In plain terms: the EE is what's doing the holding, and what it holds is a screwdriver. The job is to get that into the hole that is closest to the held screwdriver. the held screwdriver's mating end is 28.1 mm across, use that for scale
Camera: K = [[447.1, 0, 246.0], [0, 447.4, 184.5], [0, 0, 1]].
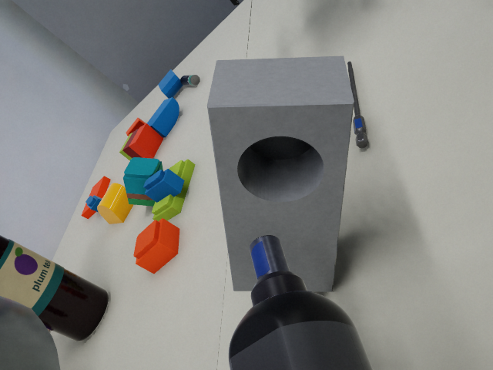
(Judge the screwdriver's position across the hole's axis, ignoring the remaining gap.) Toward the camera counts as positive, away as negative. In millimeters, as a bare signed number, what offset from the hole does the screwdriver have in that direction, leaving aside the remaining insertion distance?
-1
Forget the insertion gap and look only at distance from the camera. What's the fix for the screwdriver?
Move it toward the camera.
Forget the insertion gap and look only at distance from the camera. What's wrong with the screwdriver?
Too far from the camera.
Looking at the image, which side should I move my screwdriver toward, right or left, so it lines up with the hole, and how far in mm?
Right, 5 mm
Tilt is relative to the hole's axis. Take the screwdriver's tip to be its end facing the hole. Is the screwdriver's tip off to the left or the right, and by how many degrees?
The left, 14°
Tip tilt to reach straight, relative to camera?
4° away from the camera.
